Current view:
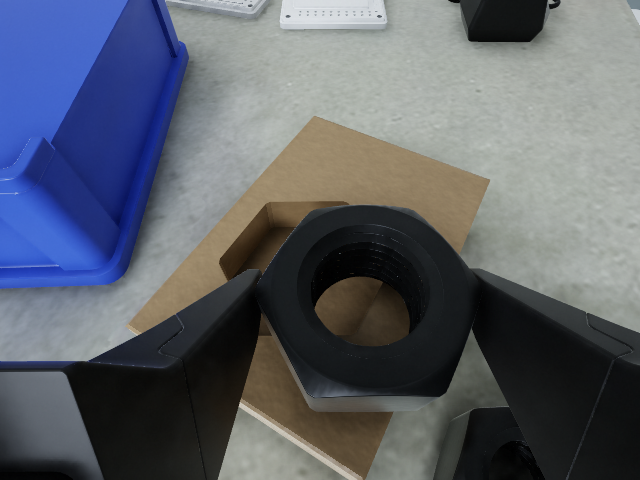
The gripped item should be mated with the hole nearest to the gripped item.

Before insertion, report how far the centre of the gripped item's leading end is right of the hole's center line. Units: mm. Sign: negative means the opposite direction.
19.7
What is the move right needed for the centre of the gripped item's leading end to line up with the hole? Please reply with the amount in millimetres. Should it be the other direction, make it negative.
-19.7
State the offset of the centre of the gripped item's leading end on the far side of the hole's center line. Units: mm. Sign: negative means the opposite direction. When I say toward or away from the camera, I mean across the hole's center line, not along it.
-23.4
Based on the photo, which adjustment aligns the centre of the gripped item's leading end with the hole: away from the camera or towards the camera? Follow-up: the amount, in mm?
away, 23.4 mm
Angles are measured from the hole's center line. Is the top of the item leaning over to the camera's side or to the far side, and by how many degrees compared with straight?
To the camera's side, 2 degrees.
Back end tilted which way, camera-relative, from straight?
Toward the camera.
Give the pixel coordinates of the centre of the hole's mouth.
(306, 260)
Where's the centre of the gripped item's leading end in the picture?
(359, 322)
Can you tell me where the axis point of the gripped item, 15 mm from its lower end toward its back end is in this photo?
(364, 305)
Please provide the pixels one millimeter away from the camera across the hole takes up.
2.3
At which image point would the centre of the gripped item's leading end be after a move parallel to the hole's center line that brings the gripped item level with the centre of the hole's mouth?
(359, 324)
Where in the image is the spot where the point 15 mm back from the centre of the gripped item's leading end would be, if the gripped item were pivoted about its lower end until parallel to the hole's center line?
(364, 304)
